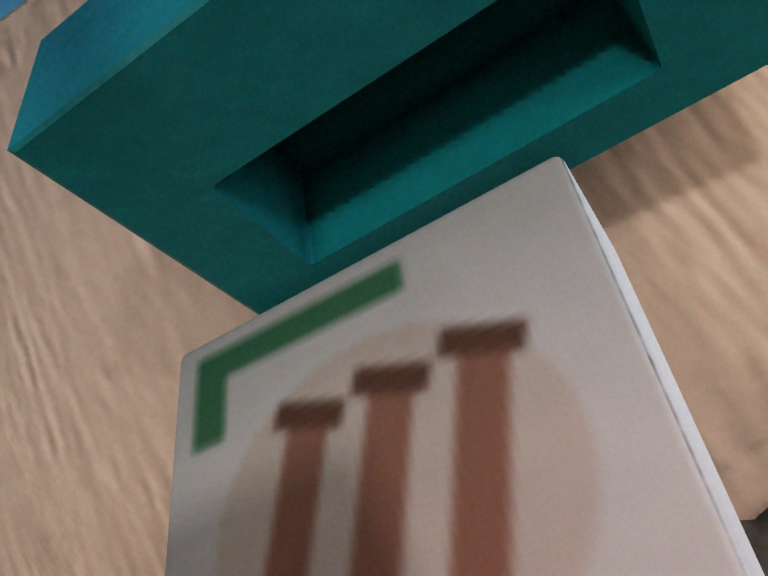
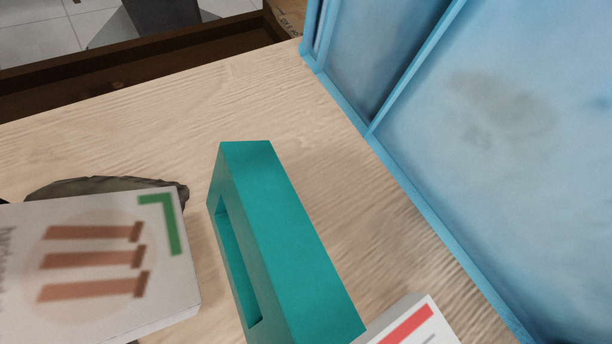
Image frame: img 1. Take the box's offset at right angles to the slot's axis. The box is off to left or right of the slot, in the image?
Left
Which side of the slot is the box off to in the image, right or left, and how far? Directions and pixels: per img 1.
Left, 12.5 mm
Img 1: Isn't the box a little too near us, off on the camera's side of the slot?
No
